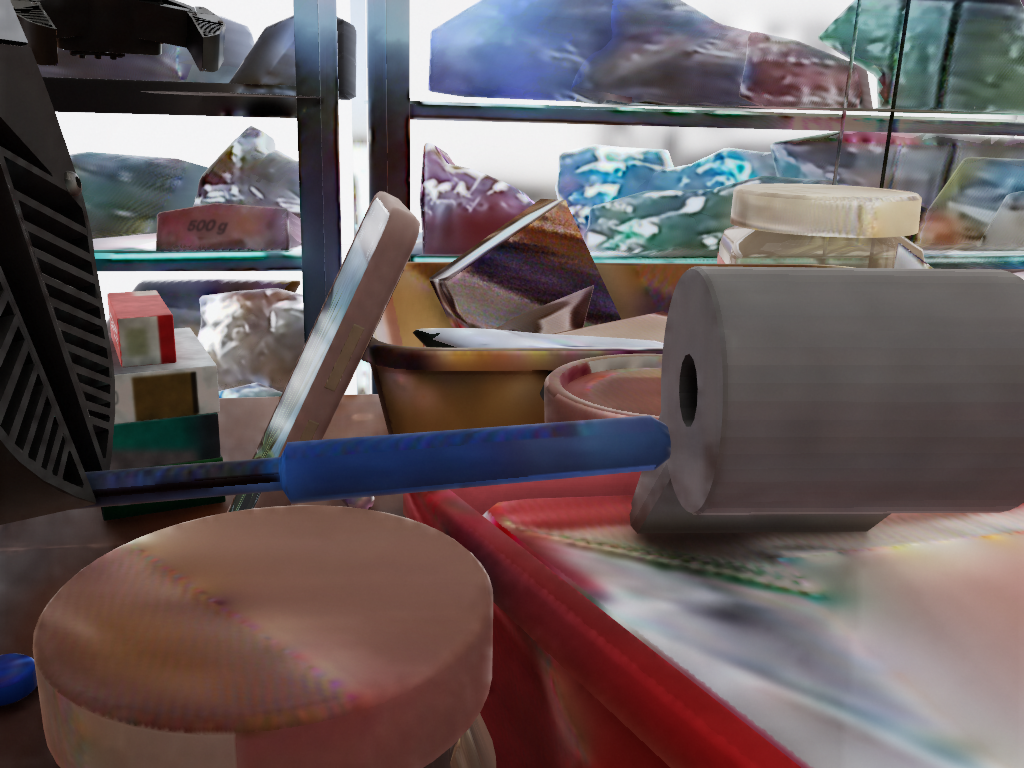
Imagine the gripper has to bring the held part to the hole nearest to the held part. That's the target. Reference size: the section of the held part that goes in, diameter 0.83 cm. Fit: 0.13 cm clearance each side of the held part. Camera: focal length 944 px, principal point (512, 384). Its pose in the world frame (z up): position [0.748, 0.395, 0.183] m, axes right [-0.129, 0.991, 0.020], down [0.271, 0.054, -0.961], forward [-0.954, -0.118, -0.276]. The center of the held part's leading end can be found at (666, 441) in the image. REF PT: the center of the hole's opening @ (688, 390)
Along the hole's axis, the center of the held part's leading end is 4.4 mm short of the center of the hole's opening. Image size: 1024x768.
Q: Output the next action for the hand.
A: Tilt the held part's tail end 5° up in the image, pivoting on its leading end. Move the held part 7.4 mm up in the image and 5.0 mm farther from the camera. Then guide it straight in.
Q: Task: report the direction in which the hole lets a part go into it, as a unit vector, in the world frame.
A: [-0.19, 0.98, 0.00]
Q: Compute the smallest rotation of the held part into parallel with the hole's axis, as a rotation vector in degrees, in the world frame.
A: [-4, -1, -1]
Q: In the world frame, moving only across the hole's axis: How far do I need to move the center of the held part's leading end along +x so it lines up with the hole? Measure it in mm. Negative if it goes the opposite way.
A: -6.9
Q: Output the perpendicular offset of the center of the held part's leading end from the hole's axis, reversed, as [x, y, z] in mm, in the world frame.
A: [-6.9, -1.3, 5.5]
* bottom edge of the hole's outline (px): (688, 427)
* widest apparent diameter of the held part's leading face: 48 px
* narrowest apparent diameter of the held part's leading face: 10 px
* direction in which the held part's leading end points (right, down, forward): [1.00, -0.08, 0.06]
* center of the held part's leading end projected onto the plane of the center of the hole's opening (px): (697, 441)
